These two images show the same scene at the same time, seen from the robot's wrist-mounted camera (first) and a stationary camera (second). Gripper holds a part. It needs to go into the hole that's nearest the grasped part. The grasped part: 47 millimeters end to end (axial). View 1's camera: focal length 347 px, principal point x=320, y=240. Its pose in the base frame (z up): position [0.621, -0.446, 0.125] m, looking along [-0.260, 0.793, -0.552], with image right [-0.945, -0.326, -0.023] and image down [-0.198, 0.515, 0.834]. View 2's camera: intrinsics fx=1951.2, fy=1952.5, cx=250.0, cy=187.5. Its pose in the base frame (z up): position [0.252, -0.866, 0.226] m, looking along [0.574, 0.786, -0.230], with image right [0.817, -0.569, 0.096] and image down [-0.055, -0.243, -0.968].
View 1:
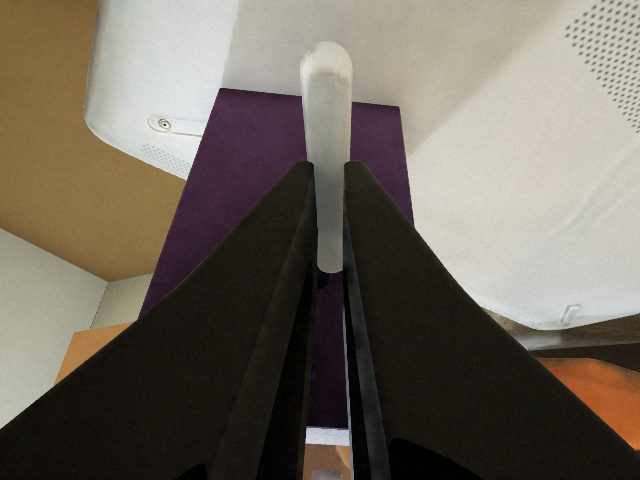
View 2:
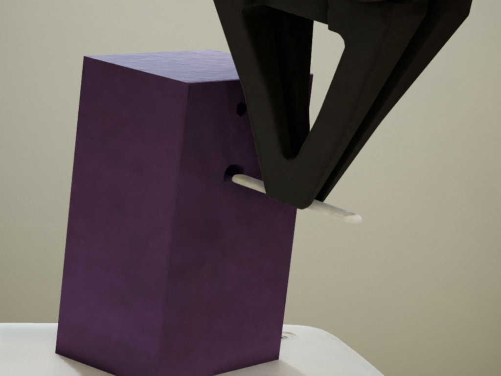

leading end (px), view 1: x=331, y=272
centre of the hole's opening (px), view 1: x=310, y=277
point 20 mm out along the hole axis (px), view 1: x=317, y=227
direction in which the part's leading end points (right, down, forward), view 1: [0.04, 0.62, 0.78]
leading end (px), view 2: x=233, y=175
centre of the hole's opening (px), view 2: x=234, y=172
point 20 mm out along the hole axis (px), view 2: x=282, y=186
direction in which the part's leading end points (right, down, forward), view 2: [-0.82, -0.29, 0.50]
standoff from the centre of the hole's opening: 3.8 mm
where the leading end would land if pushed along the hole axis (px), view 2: x=224, y=173
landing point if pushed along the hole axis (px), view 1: x=329, y=280
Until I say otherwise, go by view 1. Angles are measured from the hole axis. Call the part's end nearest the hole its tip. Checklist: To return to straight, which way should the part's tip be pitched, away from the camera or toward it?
The tip should be pitched 3.8° away from the camera.
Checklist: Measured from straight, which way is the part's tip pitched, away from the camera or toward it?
The tip is pitched 3.8° toward the camera.
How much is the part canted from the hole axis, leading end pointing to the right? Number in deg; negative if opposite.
8.2
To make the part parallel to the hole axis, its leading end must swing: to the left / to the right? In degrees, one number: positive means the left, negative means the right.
8.2
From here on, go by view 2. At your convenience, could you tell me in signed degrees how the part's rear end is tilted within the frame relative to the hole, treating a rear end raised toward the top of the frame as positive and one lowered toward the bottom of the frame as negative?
-2.6°
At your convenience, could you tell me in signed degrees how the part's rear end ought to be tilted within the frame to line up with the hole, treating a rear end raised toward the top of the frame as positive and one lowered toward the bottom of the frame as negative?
+2.6°
